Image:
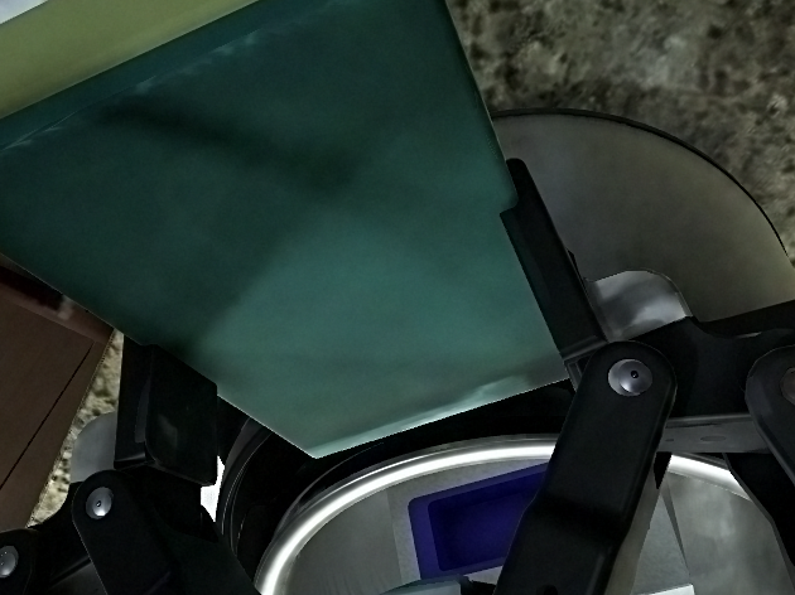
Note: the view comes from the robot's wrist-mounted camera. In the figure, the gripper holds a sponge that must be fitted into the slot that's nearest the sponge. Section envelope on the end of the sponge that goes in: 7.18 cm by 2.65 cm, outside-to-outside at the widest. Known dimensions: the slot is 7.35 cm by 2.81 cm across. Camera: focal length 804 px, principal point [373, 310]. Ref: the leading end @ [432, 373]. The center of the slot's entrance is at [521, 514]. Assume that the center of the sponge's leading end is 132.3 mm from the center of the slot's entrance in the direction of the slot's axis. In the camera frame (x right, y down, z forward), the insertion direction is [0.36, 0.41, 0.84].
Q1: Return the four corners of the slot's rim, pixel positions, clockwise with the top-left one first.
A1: [426, 502], [603, 455], [626, 526], [440, 572]
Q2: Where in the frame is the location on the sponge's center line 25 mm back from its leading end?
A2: [402, 335]
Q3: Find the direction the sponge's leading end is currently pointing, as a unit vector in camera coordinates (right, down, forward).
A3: [0.34, 0.42, 0.84]
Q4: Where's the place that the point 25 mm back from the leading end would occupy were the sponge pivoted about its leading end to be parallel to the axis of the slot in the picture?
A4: [400, 335]
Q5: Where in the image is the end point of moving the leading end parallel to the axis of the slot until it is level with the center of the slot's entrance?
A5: [531, 490]
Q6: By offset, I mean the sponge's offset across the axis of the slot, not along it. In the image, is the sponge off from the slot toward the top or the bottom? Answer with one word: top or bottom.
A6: top
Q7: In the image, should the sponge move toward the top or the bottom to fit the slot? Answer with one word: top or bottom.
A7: bottom
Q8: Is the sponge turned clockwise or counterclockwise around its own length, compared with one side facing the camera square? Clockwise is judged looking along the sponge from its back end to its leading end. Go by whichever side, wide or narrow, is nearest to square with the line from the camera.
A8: clockwise
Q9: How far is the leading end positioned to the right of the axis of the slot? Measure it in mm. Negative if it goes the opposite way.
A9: +4.7
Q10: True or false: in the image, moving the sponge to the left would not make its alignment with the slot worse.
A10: True
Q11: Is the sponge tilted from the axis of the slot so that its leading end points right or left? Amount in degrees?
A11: 1° left
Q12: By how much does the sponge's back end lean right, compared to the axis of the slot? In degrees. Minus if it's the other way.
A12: +1
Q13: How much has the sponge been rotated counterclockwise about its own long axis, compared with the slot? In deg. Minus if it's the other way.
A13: +2
